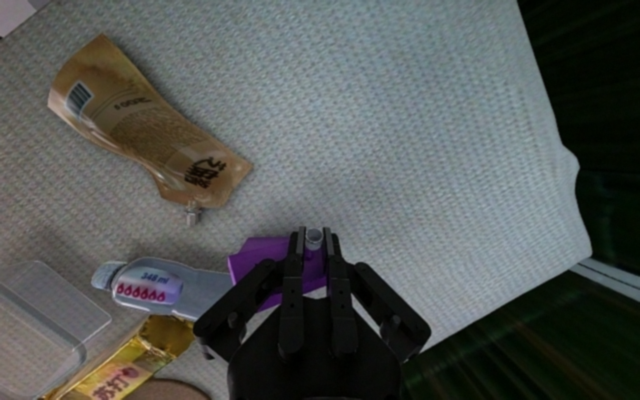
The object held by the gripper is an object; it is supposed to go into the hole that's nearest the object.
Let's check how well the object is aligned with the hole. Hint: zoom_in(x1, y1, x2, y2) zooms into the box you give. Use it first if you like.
zoom_in(250, 190, 350, 290)
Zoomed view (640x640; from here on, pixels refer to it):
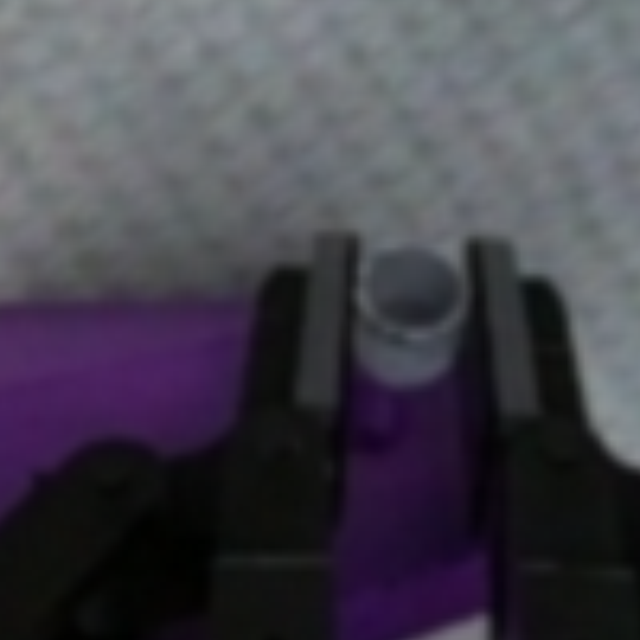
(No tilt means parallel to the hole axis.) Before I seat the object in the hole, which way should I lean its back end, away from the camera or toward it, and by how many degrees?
Away from the camera, by 23 degrees.
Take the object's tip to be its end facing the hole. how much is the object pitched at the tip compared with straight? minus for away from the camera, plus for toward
-23°
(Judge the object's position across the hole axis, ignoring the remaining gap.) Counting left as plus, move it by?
5.0 mm
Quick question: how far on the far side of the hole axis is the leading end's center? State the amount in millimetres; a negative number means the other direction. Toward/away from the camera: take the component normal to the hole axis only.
-2.3
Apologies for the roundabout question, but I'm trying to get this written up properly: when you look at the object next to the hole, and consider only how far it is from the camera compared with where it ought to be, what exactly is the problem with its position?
It's too close to the camera
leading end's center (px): (404, 343)
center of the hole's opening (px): (360, 415)
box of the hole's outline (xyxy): [306, 379, 413, 453]
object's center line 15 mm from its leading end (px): (412, 289)
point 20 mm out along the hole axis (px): (376, 310)
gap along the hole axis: 16.7 mm
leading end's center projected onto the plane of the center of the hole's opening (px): (390, 430)
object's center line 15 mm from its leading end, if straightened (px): (419, 259)
